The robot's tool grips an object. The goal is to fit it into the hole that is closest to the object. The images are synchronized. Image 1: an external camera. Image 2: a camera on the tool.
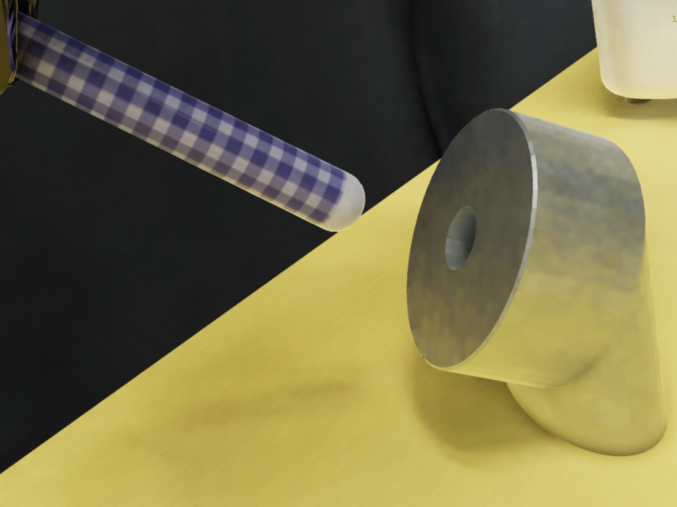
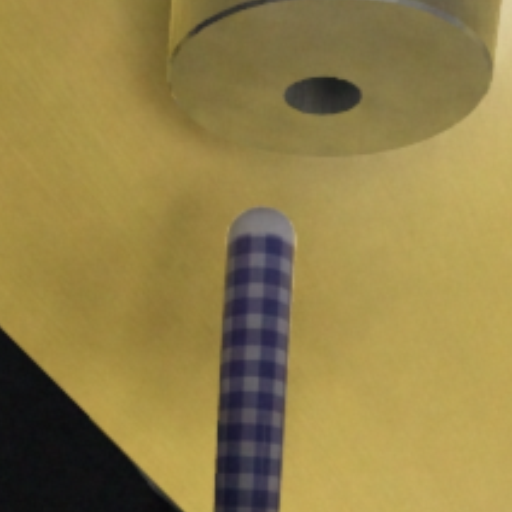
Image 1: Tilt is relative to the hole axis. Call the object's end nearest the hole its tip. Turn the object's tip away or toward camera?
toward
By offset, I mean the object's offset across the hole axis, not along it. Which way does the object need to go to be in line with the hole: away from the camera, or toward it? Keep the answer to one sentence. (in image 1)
It needs to go toward the camera.
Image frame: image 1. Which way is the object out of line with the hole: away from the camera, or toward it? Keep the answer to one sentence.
It is out of line away from the camera.
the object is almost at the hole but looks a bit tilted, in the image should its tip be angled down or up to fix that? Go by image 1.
its tip should be angled up.
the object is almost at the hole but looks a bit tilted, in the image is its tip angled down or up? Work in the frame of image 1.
its tip is angled down.
